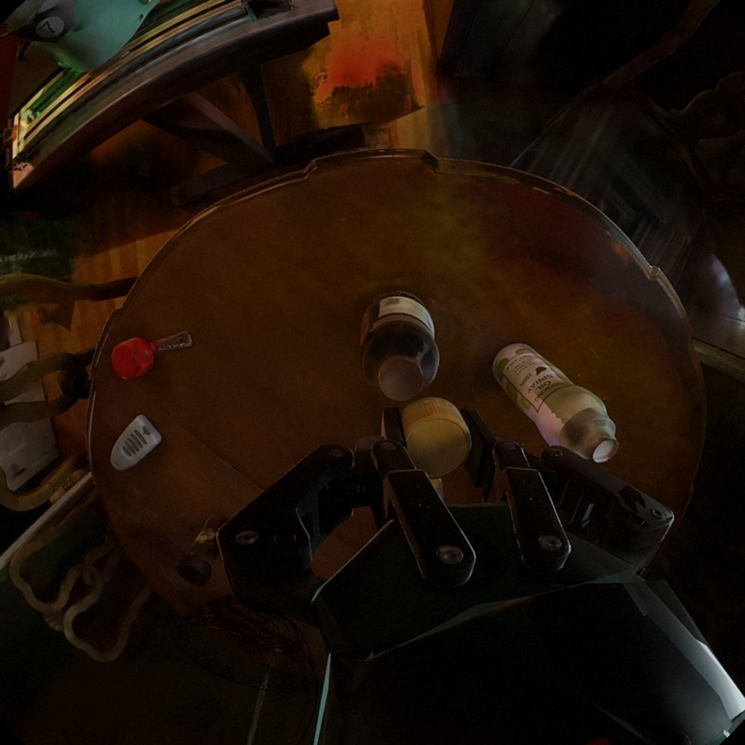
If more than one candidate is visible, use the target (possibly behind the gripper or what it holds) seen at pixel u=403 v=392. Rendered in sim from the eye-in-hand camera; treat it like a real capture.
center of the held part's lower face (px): (429, 429)
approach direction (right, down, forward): [0.05, -0.32, 0.95]
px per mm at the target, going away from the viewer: 1.7
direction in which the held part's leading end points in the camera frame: [0.00, -0.27, 0.96]
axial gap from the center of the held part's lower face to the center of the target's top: 24 mm
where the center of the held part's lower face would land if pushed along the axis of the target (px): (424, 409)
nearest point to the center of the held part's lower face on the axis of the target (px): (405, 411)

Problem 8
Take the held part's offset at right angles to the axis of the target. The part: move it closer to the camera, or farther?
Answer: Closer

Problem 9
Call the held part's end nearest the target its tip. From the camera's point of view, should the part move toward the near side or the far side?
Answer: Toward the near side.

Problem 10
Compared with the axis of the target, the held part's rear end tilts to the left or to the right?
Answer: right

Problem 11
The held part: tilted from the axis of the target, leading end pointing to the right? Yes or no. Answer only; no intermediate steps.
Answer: no

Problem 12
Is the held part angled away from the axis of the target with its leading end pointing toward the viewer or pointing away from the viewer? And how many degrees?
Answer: away, 2.5°

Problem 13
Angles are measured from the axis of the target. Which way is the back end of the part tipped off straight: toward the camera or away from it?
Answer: The back end is tipped toward the camera.
